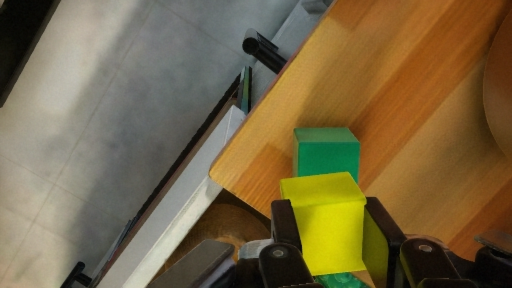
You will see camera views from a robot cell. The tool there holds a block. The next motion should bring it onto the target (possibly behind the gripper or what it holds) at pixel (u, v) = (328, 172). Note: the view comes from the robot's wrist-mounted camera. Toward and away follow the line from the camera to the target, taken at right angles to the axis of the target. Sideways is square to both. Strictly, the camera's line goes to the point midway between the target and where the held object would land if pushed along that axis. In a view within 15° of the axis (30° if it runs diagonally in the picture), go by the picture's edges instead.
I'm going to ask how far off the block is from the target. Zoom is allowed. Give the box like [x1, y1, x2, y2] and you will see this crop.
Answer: [220, 90, 410, 280]
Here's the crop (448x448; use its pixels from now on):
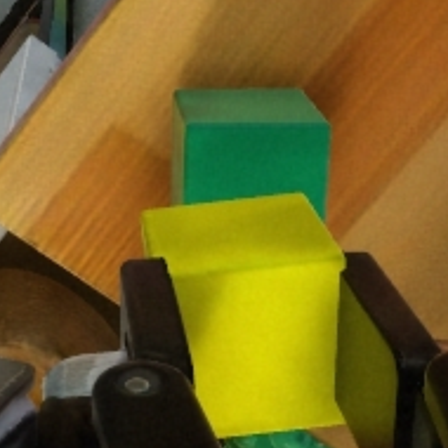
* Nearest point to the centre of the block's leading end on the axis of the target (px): (279, 243)
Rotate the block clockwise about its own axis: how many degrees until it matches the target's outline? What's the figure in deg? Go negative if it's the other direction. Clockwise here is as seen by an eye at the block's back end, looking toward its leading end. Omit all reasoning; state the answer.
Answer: 6
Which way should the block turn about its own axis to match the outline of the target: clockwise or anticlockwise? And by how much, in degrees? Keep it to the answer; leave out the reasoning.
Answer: 6° clockwise
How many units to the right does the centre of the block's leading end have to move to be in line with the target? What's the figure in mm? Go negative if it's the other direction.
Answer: 10.8
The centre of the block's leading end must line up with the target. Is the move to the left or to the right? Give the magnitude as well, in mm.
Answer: 10.8 mm right
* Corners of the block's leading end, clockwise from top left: (139, 208), (303, 189), (312, 338), (154, 356)
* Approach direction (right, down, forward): [-0.01, -0.29, 0.96]
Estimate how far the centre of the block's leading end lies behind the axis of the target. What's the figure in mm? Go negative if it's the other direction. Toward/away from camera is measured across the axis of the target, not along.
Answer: 2.2
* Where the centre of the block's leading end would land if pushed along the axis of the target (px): (210, 222)
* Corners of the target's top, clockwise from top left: (186, 125), (332, 124), (323, 258), (183, 259)
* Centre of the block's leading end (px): (227, 275)
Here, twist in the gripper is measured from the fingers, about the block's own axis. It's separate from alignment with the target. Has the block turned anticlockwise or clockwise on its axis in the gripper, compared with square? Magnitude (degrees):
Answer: 5° anticlockwise
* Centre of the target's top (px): (256, 193)
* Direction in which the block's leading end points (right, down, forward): [-0.02, -0.28, 0.96]
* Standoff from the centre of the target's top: 25.6 mm
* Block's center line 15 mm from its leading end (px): (241, 312)
